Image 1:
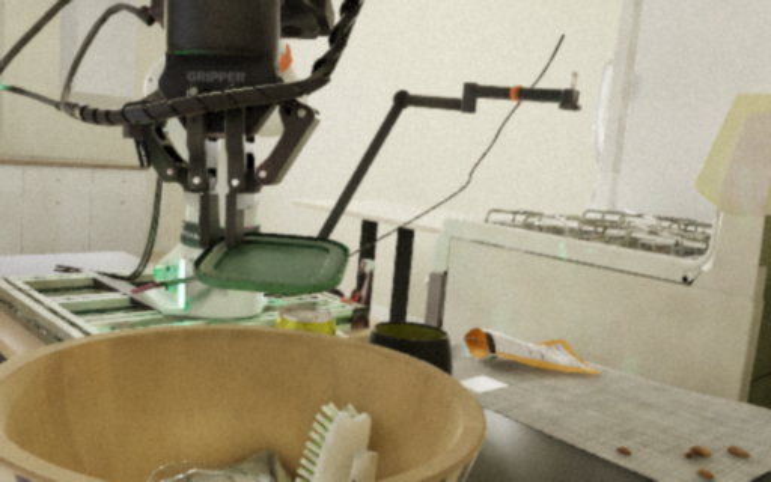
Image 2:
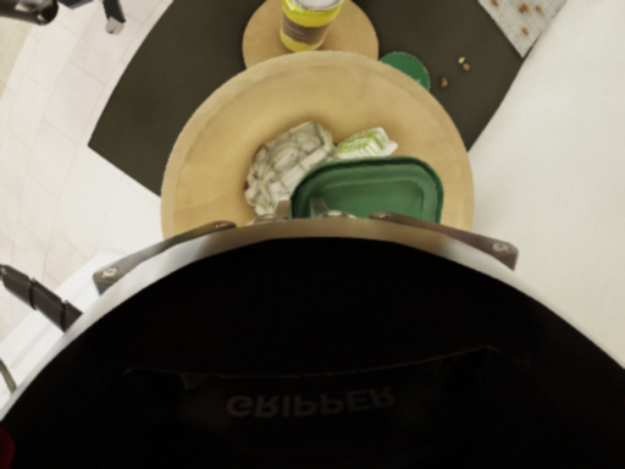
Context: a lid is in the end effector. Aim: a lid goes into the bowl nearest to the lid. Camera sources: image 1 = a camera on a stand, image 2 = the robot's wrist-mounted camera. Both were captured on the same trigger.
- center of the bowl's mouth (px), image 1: [247, 388]
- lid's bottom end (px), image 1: [274, 265]
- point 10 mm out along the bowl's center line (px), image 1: [248, 373]
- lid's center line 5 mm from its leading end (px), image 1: [274, 258]
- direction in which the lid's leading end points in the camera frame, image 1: [-0.06, 0.95, 0.31]
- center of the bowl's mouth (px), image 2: [334, 226]
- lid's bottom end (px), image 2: [367, 231]
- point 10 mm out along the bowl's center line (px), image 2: [336, 229]
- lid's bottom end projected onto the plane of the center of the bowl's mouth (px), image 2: [341, 201]
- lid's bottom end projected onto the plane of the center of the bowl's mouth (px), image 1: [266, 378]
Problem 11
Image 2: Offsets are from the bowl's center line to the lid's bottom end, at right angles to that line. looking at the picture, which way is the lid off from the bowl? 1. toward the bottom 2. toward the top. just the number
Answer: 2
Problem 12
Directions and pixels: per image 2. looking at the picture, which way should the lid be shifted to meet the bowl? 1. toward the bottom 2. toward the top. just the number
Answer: 1
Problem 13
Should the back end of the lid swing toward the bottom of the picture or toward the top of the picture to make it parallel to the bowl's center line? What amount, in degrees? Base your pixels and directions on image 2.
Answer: up, 11°
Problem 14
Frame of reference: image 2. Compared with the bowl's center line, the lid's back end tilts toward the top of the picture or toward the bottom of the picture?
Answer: down
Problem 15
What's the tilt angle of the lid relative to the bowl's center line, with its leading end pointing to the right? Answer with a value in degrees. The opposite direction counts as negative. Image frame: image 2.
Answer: 0
